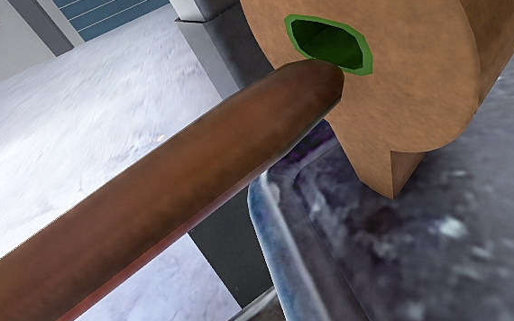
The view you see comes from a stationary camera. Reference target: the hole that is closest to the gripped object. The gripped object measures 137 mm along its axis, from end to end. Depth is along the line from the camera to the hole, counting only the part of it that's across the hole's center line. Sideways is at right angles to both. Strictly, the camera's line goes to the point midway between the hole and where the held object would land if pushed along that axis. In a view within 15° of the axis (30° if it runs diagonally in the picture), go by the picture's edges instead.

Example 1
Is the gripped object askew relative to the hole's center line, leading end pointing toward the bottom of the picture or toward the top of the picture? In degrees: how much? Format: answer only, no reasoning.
Down, 4°
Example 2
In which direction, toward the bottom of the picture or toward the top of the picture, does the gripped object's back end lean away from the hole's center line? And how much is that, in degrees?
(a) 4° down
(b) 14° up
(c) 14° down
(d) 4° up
d
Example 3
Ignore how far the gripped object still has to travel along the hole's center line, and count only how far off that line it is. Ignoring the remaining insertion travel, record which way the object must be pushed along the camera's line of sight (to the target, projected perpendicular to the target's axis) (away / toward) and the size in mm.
Away, 9.3 mm
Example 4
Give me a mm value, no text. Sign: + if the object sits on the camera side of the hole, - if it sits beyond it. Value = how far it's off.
9.3
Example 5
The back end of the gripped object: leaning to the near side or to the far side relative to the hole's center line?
Near side
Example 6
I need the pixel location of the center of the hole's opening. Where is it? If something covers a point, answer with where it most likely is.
[324, 43]
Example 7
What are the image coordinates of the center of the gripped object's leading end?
[328, 67]
